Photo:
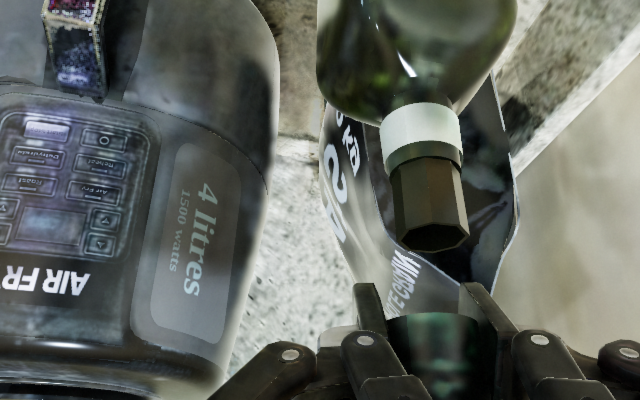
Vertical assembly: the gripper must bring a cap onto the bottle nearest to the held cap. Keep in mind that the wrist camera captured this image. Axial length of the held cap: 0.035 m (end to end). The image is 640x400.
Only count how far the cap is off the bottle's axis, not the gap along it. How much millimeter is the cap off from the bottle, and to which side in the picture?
5.4 mm to the left
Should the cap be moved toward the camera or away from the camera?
away from the camera
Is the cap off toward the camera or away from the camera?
toward the camera
